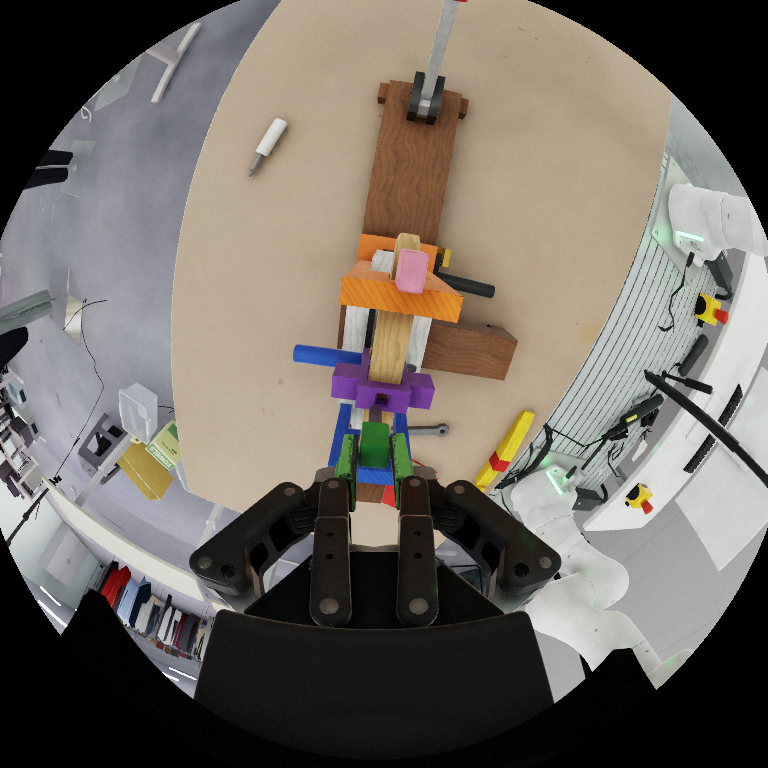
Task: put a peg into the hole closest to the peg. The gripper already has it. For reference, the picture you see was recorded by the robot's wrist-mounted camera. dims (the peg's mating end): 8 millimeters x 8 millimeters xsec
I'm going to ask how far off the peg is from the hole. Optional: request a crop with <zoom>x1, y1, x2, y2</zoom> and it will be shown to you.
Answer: <zoom>330, 370, 430, 470</zoom>
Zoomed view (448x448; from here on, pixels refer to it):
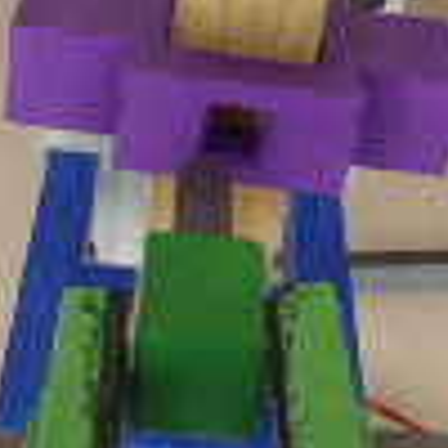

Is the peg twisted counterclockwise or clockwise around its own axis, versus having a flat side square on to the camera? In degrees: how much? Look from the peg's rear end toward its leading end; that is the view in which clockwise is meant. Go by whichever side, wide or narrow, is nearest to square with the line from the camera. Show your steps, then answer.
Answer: Across its leading end, its midline runs from (182, 173) to (221, 177)
Square to the camera, that would run from (182, 175) to (221, 175)
So it's rolled about 5° clockwise
So: 5 degrees clockwise

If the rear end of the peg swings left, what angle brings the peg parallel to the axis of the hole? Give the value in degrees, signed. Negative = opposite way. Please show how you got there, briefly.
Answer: Leading end at (202, 175)
50 mm back along its center line: (198, 383)
If it were straight, that would be at (192, 408)
The difference has a component of 5.7 px right
At about 8.38 px/mm, that's 5.7 / 8.38 = 0.7 mm
Its rear end leans asin(0.7 / 50) = 1° that way, so its leading end points left
So: 1

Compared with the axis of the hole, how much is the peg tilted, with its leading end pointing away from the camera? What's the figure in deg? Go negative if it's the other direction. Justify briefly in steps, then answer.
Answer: If it were straight, the peg would be seen about 34° from end-on
It's seen about 30° from end-on
Its rear end leans 34 - 30 = 4° closer to the camera, so its leading end points farther from the camera
So: 4

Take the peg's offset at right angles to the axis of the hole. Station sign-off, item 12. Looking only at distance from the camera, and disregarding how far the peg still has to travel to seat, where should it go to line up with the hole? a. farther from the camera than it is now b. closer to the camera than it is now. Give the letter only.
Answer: b

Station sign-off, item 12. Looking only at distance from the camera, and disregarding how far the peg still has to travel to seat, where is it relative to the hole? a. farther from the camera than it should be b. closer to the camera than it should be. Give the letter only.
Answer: a

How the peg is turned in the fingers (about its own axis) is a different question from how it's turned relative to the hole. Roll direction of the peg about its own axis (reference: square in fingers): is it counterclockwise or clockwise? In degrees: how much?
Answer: 6 degrees clockwise

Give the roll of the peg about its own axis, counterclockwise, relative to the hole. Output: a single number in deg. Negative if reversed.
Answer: 2
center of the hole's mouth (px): (235, 135)
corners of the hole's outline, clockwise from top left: (209, 105), (271, 113), (261, 164), (200, 156)
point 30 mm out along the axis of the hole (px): (235, 259)
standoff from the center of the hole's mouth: 1.1 mm
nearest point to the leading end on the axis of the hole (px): (235, 139)
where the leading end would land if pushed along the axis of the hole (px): (202, 171)
